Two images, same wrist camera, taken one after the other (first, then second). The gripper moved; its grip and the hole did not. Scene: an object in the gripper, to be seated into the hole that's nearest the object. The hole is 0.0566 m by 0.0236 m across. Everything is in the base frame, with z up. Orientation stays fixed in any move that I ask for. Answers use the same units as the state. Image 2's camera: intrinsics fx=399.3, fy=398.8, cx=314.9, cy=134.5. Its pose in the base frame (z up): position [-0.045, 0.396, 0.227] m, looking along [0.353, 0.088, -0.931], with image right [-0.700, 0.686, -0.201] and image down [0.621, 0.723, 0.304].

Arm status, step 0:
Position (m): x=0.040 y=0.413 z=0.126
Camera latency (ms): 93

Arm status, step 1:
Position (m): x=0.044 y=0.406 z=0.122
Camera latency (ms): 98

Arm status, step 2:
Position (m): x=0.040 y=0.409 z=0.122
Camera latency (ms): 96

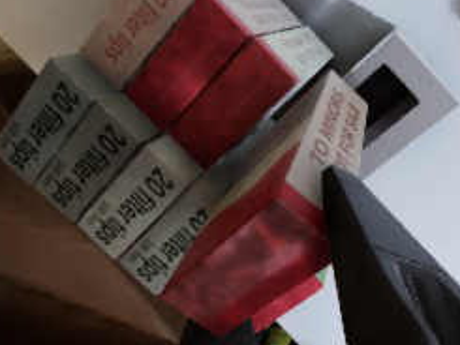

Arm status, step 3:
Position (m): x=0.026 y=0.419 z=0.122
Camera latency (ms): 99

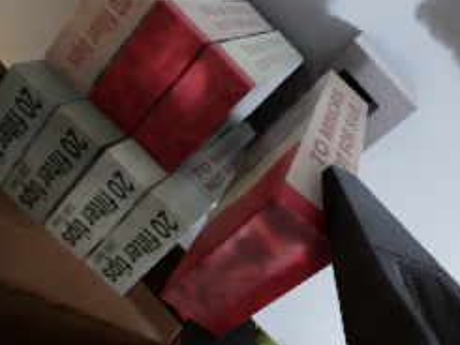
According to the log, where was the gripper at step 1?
x=0.044 y=0.406 z=0.122

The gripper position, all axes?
x=0.026 y=0.419 z=0.122

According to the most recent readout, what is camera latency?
99 ms
